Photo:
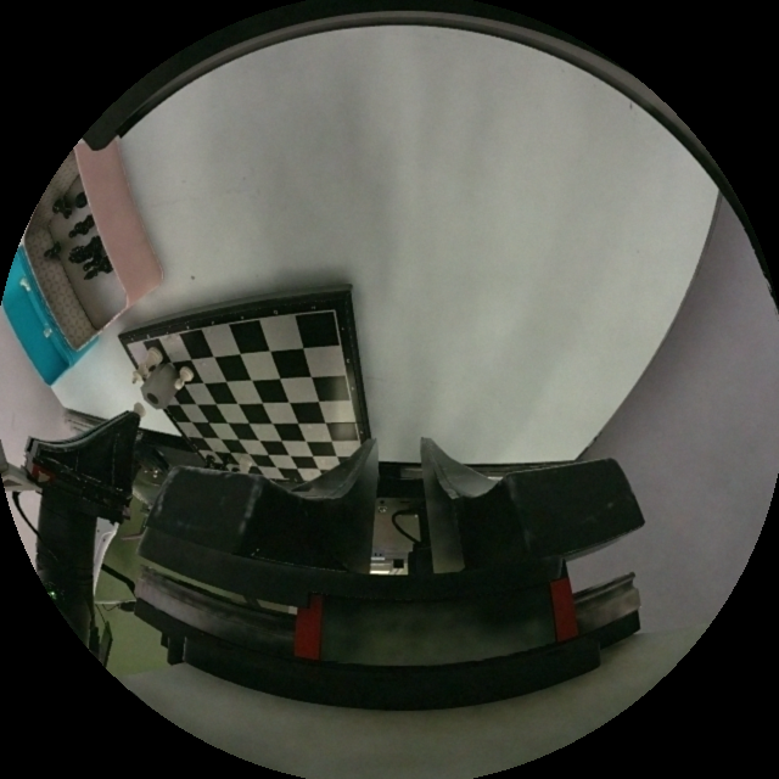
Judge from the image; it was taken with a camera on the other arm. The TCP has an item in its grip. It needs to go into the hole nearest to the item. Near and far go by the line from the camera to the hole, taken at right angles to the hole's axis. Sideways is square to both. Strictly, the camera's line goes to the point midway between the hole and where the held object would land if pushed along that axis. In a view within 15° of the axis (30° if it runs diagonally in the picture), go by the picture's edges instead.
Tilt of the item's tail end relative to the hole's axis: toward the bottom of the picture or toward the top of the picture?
Up

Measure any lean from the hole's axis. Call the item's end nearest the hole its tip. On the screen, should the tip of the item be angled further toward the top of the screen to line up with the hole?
Yes

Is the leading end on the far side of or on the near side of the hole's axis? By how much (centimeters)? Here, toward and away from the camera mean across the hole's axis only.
Unclear from this view: somewhere between 0.4 cm to the near side and 0.8 cm to the far side. A closer look or another angle would help.
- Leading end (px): (141,408)
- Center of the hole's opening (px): (152,398)
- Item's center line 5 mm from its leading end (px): (138,411)
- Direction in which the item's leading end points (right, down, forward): [0.12, -0.45, 0.89]
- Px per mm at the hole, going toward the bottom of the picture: 0.9
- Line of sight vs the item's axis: 65°
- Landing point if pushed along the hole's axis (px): (149,396)
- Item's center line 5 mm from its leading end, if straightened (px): (138,412)
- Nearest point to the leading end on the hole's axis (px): (144,411)
